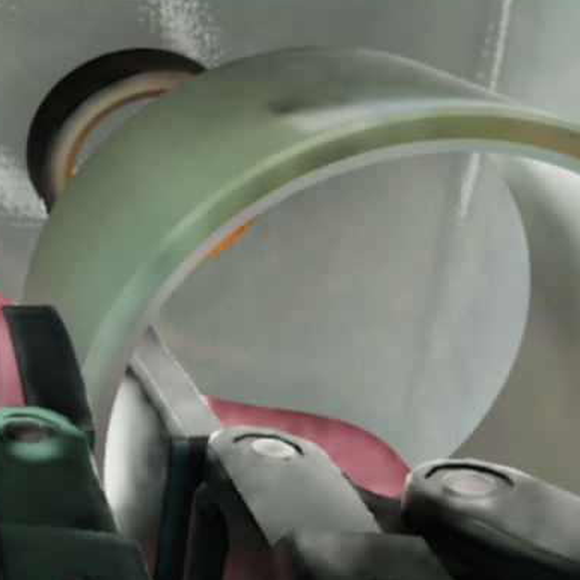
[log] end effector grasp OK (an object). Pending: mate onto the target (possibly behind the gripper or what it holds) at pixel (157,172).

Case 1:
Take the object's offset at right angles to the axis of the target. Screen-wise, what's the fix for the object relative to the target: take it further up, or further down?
Take it further up on the screen.
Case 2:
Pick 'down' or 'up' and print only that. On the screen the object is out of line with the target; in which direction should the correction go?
up
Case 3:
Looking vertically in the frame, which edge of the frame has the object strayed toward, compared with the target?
The bottom edge
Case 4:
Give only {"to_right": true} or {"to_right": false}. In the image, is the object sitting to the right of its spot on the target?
{"to_right": true}
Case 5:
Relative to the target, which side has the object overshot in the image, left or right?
Right
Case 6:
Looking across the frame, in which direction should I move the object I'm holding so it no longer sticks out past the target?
To the left.
